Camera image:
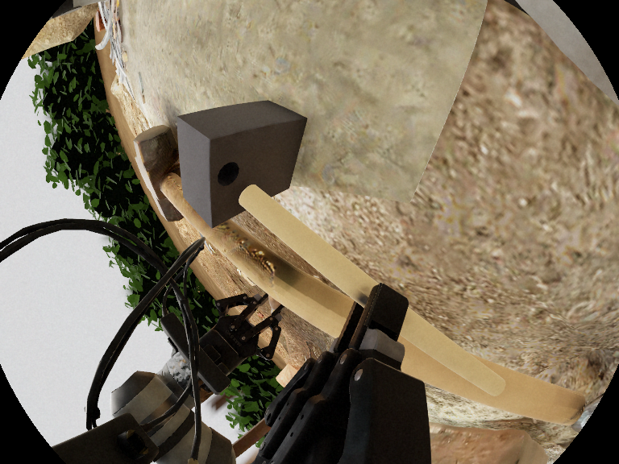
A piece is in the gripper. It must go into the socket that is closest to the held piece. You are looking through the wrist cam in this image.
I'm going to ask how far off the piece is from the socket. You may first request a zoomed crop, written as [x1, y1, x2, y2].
[180, 140, 310, 270]
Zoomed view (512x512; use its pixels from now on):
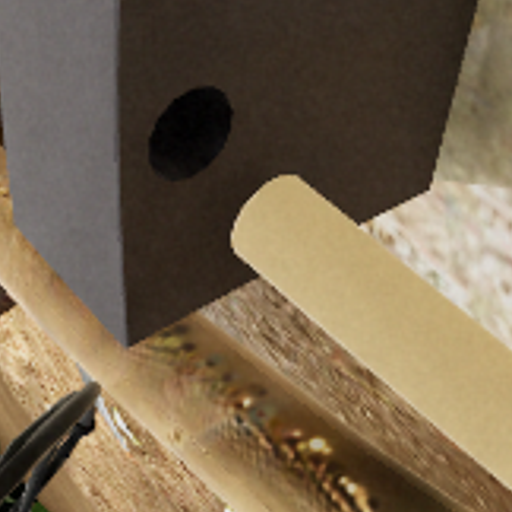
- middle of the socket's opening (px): (191, 134)
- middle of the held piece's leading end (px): (259, 208)
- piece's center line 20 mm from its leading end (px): (363, 292)
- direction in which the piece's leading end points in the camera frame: [-0.78, -0.62, 0.07]
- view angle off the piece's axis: 68 degrees
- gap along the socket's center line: 1.3 cm
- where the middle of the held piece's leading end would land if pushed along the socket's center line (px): (205, 163)
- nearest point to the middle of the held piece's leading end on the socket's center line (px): (246, 179)
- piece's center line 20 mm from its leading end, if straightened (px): (352, 286)

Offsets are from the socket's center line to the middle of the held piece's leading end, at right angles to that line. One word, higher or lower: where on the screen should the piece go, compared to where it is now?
higher

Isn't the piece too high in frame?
No

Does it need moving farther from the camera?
No.

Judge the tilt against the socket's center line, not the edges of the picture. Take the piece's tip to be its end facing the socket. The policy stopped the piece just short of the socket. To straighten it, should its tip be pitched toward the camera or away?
Its tip should be pitched away from the camera.

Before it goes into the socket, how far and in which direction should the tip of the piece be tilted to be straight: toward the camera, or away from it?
13° away from the camera
